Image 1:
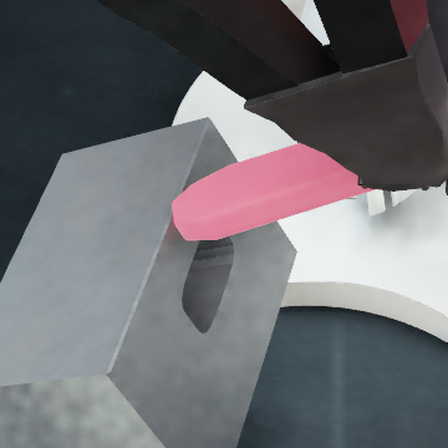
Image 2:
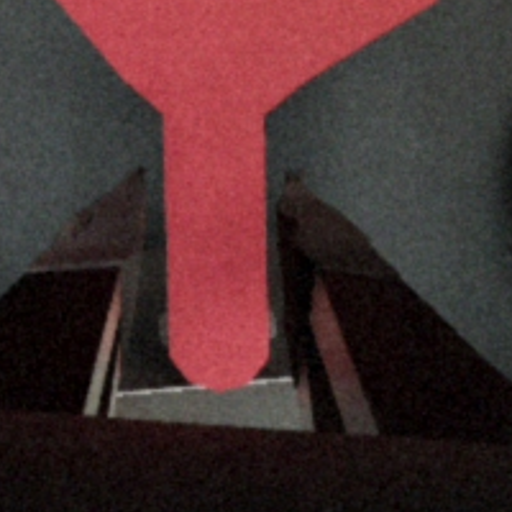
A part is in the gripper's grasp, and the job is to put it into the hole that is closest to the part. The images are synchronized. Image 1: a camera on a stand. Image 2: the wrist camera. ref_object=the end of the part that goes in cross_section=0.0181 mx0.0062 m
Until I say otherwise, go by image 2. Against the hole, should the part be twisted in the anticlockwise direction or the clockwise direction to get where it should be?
anticlockwise
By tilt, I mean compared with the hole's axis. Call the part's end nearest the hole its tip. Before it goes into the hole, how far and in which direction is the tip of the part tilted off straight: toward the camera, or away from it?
4° away from the camera
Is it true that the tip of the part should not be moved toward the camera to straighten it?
No
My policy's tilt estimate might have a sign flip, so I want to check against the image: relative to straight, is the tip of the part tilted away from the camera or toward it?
The tip is tilted away from the camera.
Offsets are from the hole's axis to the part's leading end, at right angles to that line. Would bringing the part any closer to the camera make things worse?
Yes
